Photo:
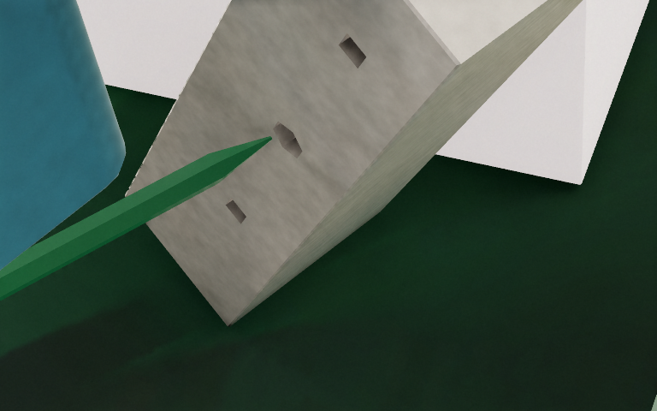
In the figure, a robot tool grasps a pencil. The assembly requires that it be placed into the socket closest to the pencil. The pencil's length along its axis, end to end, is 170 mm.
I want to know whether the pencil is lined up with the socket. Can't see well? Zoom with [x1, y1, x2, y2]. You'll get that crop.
[180, 110, 350, 280]
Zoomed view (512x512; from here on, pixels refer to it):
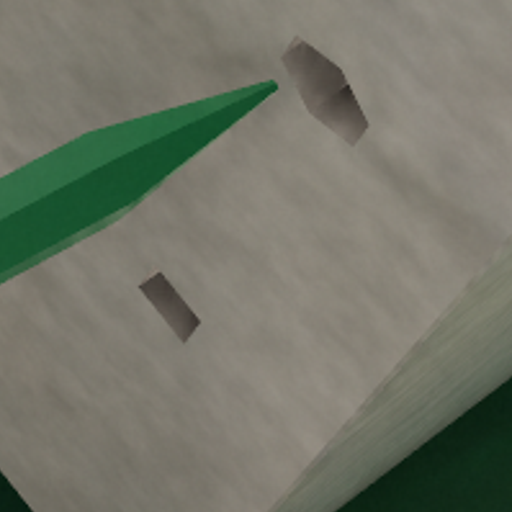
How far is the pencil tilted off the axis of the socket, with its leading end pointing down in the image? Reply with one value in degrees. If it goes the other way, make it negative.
6
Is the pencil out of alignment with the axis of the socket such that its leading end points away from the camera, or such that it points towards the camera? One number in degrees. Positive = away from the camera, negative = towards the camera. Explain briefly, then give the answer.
If it were straight, the pencil would be seen about 67° from end-on
It's seen about 57° from end-on
Its tail end leans 67 - 57 = 10° towards the camera, so its leading end points away from the camera
Answer: 10
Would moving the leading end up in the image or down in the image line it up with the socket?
Down
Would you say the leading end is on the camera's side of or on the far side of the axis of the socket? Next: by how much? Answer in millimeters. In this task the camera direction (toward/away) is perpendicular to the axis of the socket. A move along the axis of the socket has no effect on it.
Far side, 2.3 mm
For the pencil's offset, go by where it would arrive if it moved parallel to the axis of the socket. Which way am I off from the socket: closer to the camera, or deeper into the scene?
Deeper into the scene.
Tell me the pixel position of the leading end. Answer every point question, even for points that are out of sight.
(274, 85)
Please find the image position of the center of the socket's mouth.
(324, 91)
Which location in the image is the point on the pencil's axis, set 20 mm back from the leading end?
(71, 193)
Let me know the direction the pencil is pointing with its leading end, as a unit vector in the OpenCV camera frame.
[0.73, -0.42, 0.55]
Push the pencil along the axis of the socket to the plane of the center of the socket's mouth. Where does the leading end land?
(295, 70)
